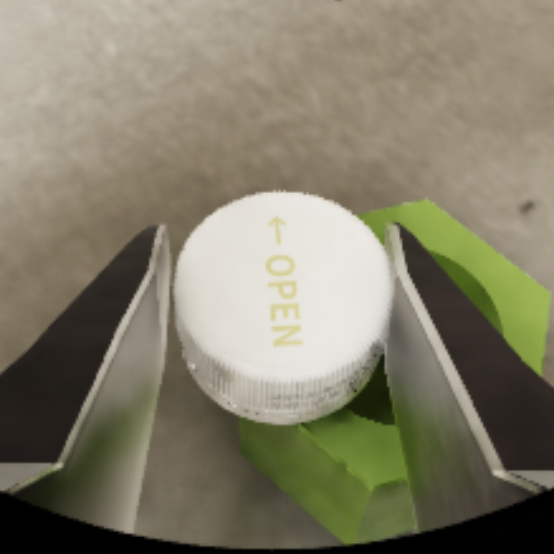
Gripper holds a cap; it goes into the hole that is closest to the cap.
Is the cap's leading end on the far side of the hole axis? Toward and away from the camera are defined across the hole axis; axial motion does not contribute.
No

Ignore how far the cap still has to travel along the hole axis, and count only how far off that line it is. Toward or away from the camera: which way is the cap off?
Toward the camera

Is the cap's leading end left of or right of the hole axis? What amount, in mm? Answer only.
Left, 17.8 mm

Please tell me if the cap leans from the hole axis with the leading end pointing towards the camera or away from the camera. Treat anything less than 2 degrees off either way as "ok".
ok
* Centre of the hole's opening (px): (403, 331)
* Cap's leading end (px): (281, 330)
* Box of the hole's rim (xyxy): [299, 244, 502, 426]
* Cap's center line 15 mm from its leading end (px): (284, 279)
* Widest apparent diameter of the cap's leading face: 203 px
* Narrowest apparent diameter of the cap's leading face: 180 px
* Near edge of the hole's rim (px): (387, 424)
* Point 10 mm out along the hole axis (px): (413, 298)
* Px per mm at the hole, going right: 6.6
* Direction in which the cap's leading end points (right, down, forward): [-0.10, 0.45, 0.89]
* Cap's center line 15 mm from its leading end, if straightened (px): (285, 278)
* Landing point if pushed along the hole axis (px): (280, 337)
